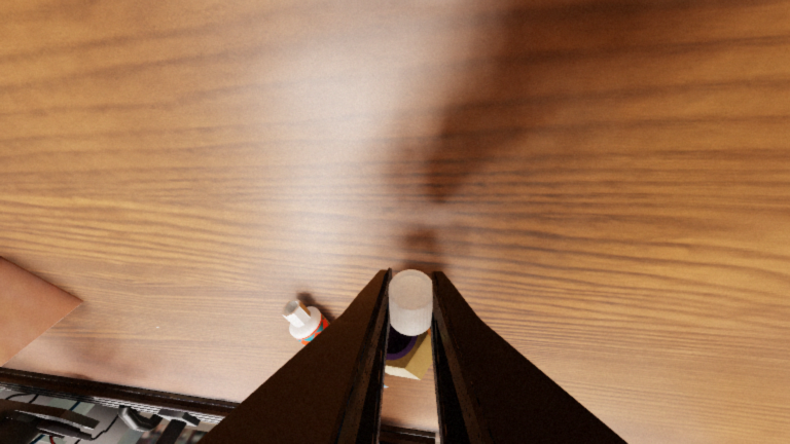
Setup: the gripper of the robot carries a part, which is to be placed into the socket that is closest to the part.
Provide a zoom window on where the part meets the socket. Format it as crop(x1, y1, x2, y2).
crop(350, 230, 530, 410)
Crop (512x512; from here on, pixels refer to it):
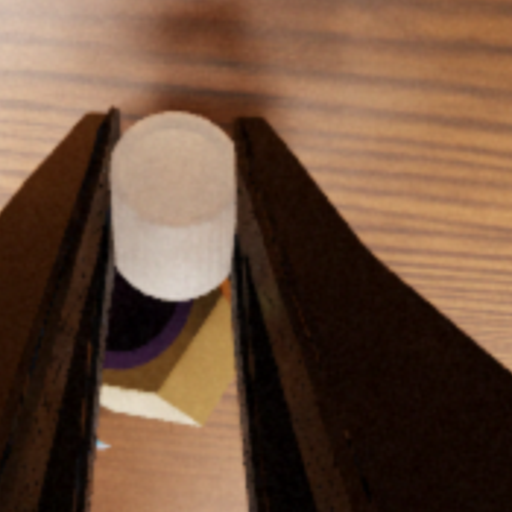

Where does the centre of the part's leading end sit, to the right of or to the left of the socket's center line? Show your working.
Leading end at (173, 233), socket at (122, 285)
Gap along the axis ≈ 15.1 mm
Pushed straight in, it lands at (198, 269)
Its miss has a component of 77.4 px to the right
Scale that way ≈ 6.35 px/mm
Offset = 77.4 / 6.35 = 12.2 mm
So: Right

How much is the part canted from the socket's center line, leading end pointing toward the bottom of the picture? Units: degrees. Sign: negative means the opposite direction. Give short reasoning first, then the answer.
Leading end at (173, 233)
10 mm back along its center line: (174, 196)
If it were straight, that would be at (153, 205)
The difference has a component of 7.3 px toward the top of the picture
At about 7.77 px/mm, that's 7.3 / 7.77 = 0.9 mm
Its back end leans asin(0.9 / 10) = 5° that way, so its leading end points toward the bottom of the picture
So: 5

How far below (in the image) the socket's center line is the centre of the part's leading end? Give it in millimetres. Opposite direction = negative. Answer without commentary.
-1.2

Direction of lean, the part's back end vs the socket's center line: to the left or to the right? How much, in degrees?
16° right

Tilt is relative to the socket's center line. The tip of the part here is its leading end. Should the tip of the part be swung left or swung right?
It should be swung right.
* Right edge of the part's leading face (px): (240, 234)
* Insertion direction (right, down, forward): [0.30, 0.63, 0.72]
